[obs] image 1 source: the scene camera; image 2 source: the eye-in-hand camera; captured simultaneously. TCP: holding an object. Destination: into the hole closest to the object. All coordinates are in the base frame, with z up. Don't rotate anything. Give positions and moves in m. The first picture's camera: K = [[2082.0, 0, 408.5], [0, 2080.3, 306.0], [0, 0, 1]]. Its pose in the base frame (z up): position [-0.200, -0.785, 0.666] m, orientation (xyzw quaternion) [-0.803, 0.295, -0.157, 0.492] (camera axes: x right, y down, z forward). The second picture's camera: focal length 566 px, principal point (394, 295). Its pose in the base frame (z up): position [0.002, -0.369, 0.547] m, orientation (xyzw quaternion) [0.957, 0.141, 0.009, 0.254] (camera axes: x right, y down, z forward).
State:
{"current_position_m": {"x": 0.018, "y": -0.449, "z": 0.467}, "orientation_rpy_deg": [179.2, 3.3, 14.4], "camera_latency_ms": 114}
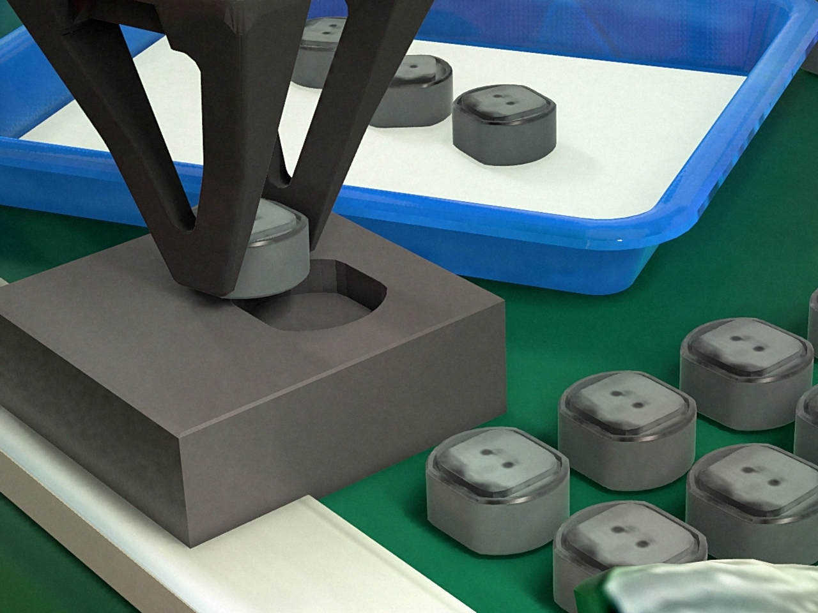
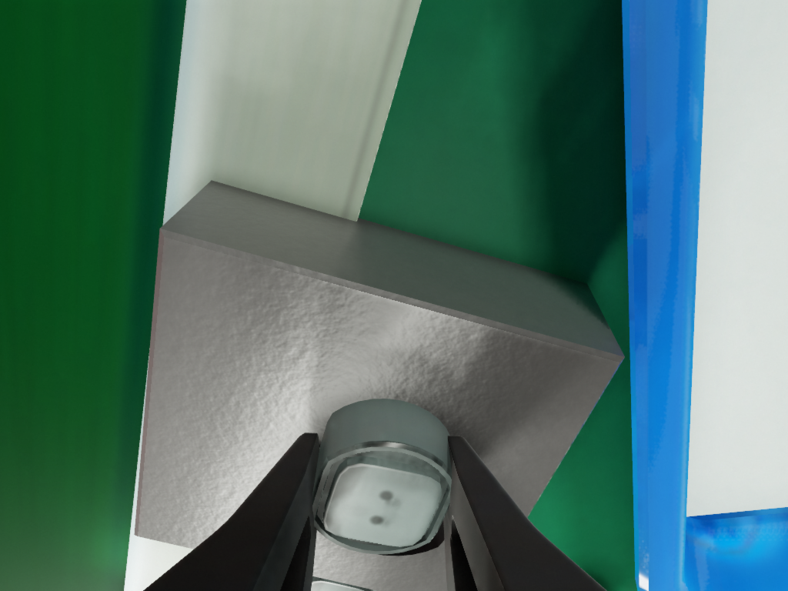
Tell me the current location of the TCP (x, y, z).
{"x": 0.018, "y": -0.449, "z": 0.467}

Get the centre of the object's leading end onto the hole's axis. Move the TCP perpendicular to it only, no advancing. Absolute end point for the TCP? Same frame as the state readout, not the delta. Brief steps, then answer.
Now at {"x": 0.018, "y": -0.449, "z": 0.467}
Move by {"x": 0.006, "y": -0.015, "z": 0.000}
x: 0.018 + 0.006 = 0.024
y: -0.449 - 0.015 = -0.464
z: 0.467 + 0.000 = 0.467
Final answer: {"x": 0.024, "y": -0.464, "z": 0.467}

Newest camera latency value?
114 ms
